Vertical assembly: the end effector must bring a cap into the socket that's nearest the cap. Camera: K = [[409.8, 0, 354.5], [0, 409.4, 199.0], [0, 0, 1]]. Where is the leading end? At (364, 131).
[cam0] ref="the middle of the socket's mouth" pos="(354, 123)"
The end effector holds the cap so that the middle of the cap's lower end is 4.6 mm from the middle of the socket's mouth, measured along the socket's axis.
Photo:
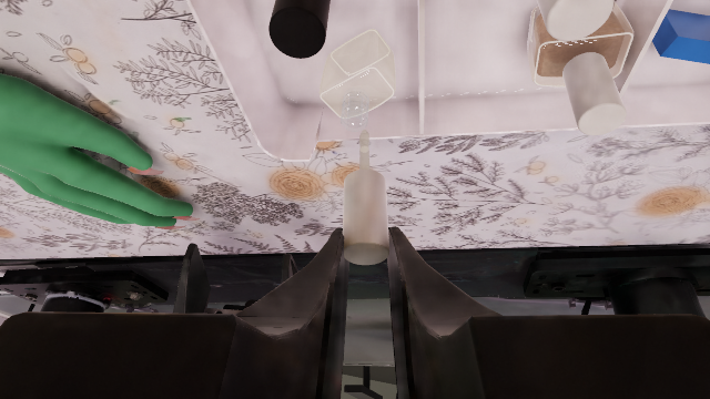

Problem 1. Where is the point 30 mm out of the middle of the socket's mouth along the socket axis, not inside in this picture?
(349, 181)
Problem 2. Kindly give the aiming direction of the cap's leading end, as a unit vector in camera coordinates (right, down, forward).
[0.00, -0.80, 0.60]
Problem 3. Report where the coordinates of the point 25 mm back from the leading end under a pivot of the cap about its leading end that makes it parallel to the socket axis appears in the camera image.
(360, 181)
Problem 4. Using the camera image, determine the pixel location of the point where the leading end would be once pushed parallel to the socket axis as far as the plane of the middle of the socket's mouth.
(364, 123)
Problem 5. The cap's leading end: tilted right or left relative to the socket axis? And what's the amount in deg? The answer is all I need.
Left, 3.2°
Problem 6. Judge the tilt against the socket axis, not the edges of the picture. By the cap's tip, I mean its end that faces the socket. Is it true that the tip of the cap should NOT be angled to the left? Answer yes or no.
yes
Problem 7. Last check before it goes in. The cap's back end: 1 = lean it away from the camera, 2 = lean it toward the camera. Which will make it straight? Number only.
1
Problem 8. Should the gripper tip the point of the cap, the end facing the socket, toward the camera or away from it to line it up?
Toward the camera
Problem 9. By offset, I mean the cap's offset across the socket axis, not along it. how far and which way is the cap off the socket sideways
4.4 mm right
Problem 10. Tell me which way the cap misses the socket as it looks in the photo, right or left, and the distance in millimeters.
Right, 4.4 millimeters
